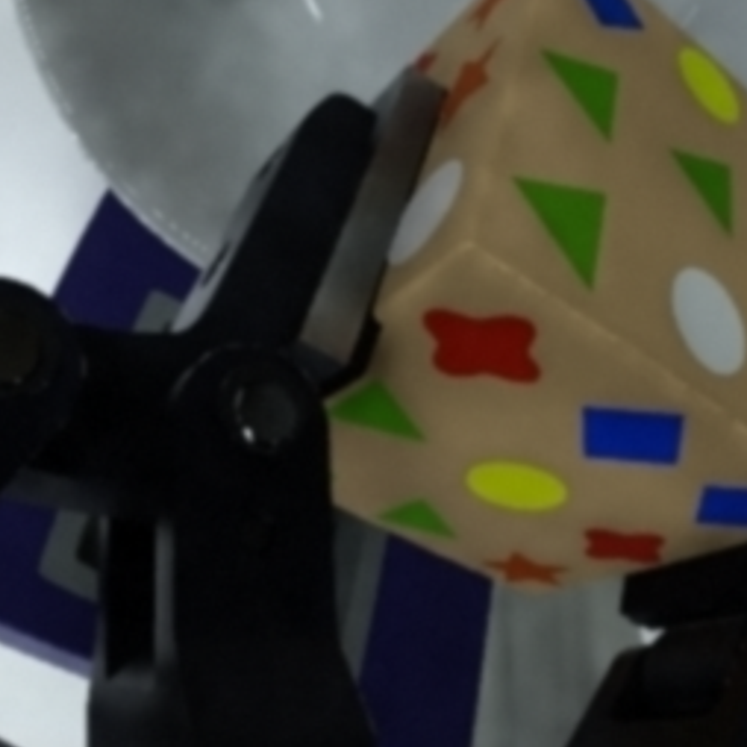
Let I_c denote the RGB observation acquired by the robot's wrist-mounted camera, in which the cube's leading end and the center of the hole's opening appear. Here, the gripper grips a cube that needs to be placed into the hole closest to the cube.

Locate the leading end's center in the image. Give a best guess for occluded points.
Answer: (427, 367)
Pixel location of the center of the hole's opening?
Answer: (246, 488)
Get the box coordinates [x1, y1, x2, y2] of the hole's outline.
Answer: [71, 317, 386, 661]
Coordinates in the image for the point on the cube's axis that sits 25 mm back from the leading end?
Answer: (535, 298)
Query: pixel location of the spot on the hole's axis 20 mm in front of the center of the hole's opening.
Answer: (287, 460)
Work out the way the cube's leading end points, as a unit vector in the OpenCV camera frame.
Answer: [-0.54, 0.48, 0.70]
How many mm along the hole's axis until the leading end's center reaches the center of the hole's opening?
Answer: 66.2 mm
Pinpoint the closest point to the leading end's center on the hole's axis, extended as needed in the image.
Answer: (423, 365)
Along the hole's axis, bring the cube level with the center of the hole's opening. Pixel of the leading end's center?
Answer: (248, 489)
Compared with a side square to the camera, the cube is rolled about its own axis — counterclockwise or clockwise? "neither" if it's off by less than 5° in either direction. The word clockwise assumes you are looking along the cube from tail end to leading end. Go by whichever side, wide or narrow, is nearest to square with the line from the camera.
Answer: counterclockwise
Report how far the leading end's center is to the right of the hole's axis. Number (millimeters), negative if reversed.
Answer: 0.6
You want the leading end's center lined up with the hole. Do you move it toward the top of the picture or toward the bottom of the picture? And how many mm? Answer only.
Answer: 0.1 mm up
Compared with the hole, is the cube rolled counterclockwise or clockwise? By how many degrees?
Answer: 4° clockwise
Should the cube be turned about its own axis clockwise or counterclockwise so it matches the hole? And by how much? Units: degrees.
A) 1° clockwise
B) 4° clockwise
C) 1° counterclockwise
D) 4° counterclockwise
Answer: D
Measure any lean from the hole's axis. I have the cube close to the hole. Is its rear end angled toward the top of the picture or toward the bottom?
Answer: Bottom
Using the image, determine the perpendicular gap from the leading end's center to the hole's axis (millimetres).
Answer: 0.6
